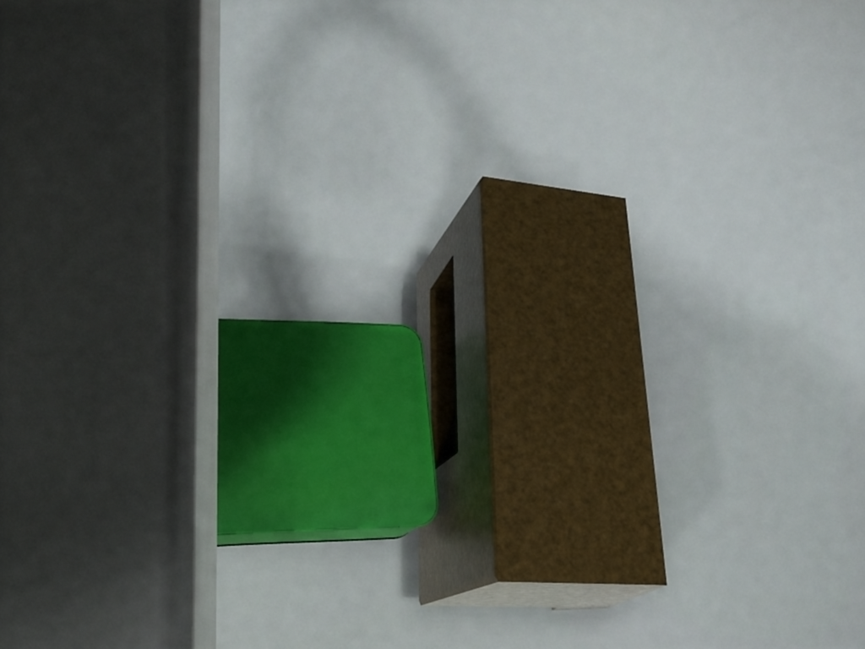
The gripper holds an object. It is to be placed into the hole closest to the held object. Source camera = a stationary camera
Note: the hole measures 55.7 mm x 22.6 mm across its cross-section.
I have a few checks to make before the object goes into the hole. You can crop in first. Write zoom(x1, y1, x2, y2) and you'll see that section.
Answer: zoom(120, 109, 660, 649)
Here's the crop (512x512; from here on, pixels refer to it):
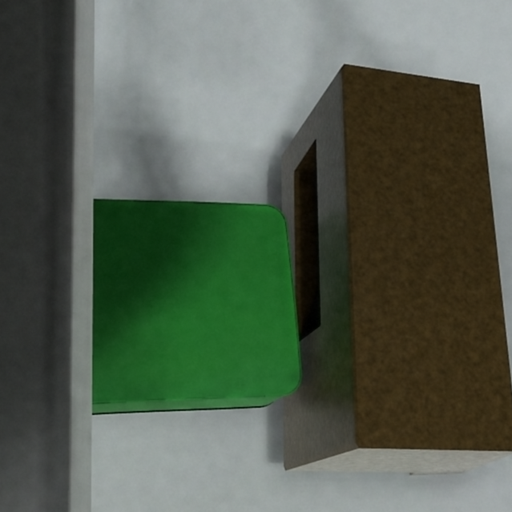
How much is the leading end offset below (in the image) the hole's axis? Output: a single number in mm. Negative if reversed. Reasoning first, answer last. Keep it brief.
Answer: Leading end at [283, 305], hole at [306, 240]
Gap along the axis ≈ 4.9 mm
Pushed straight in, it lands at [300, 306]
Its miss has a component of 66.5 px down in the image
Scale that way ≈ 3.46 px/mm
Offset = 66.5 / 3.46 = 19.2 mm
So: +19.2
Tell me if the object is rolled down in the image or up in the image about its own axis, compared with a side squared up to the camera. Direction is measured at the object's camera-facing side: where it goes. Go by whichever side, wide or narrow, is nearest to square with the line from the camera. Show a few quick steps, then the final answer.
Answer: Across its leading end, its midline runs from [276, 225] to [291, 392]
Square to the camera, that would run from [282, 220] to [284, 393]
So it's rolled about 15° up in the image
So: up
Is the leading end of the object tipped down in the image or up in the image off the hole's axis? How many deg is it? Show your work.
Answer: Leading end at [283, 305]
50 mm back along its center line: [107, 307]
If it were straight, that would be at [106, 293]
The difference has a component of 13.4 px down in the image
At about 3.74 px/mm, that's 13.4 / 3.74 = 3.6 mm
Its tail end leans asin(3.6 / 50) = 4° that way, so its leading end points up in the image
So: 4° up
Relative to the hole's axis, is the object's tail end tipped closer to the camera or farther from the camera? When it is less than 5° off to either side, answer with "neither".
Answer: neither
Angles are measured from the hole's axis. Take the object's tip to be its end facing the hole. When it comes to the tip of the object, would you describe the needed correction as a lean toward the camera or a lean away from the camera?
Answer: Toward
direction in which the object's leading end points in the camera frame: [0.94, 0.03, 0.33]
